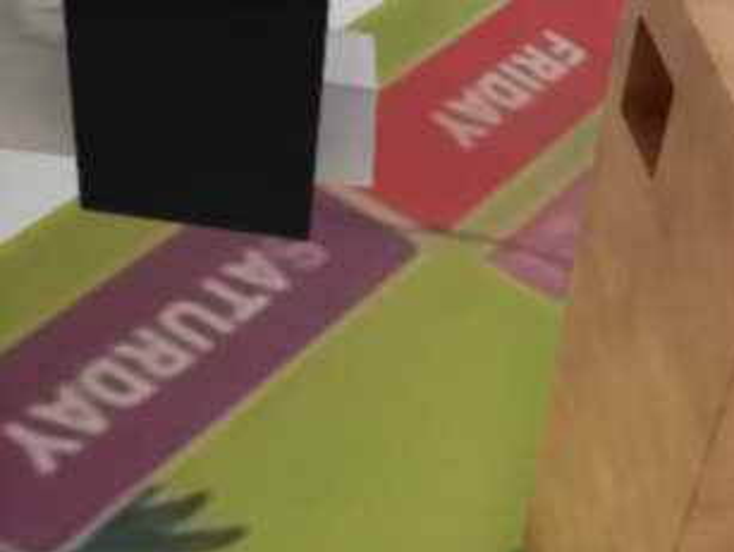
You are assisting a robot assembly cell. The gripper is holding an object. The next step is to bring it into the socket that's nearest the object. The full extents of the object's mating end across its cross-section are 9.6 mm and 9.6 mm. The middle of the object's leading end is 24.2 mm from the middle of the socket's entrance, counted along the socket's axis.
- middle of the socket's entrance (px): [646, 98]
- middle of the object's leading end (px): [372, 112]
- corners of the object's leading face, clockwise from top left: [373, 31], [377, 92], [372, 191], [368, 130]
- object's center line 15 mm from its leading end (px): [164, 81]
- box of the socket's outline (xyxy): [619, 11, 675, 183]
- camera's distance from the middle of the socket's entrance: 14.4 cm
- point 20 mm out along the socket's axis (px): [416, 91]
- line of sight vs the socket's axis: 70 degrees
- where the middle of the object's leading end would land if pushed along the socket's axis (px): [657, 119]
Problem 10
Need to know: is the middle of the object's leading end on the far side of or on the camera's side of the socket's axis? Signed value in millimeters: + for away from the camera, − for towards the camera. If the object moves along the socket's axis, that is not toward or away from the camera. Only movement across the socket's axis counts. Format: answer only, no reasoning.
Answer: -2.7
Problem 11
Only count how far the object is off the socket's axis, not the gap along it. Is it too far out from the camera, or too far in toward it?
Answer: Too far in toward the camera, 2.7 mm.
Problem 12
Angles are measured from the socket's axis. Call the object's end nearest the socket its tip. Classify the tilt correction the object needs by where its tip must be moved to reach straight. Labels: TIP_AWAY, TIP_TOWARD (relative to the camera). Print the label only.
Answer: TIP_AWAY
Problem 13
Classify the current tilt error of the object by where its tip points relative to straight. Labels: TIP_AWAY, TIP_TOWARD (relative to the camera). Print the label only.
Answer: TIP_TOWARD
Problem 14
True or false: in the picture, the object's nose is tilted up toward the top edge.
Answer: False
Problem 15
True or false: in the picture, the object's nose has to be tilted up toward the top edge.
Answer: True
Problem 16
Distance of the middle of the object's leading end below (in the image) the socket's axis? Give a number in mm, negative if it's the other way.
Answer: 1.7
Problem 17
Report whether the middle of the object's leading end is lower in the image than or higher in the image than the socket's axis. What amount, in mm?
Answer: 1.7 mm lower
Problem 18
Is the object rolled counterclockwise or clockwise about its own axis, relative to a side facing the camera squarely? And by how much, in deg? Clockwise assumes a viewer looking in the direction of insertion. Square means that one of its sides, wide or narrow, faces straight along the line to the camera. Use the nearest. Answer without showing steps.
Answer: 31 degrees clockwise
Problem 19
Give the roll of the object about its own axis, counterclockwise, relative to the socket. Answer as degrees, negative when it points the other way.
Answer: 6
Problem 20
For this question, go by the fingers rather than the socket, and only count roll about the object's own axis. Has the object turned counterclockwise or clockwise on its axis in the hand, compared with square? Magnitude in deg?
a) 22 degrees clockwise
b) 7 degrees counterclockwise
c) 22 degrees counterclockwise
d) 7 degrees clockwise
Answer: b
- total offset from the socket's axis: 3.2 mm
